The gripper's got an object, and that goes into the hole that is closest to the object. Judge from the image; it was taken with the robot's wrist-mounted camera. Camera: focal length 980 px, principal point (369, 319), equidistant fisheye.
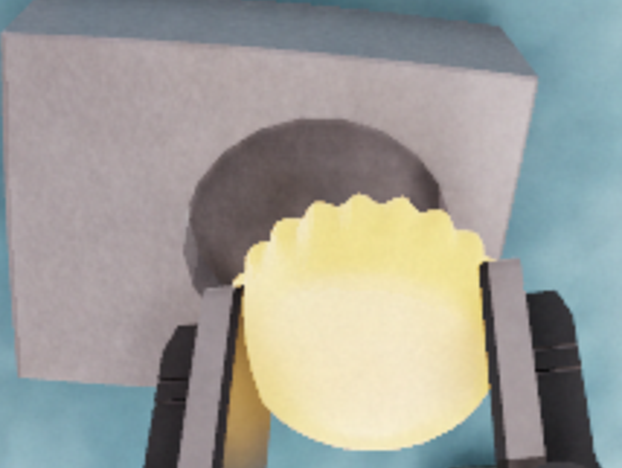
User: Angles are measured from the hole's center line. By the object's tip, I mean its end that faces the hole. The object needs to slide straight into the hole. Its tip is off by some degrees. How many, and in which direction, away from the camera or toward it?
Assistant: 7 degrees, toward the camera.
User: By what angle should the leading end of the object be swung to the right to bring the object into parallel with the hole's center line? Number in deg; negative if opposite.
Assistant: -7
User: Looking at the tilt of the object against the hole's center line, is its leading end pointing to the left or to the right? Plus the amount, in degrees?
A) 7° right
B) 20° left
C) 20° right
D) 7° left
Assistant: A
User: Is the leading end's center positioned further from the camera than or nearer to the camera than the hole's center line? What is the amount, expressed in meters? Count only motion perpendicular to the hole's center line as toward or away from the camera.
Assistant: further, 0.004 m
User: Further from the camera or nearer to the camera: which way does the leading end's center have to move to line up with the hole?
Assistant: nearer
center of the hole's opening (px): (317, 244)
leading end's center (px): (372, 301)
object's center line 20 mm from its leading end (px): (368, 381)
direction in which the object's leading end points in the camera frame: [0.03, -0.63, 0.77]
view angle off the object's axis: 38°
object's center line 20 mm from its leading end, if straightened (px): (382, 368)
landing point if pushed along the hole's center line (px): (365, 257)
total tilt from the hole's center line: 10°
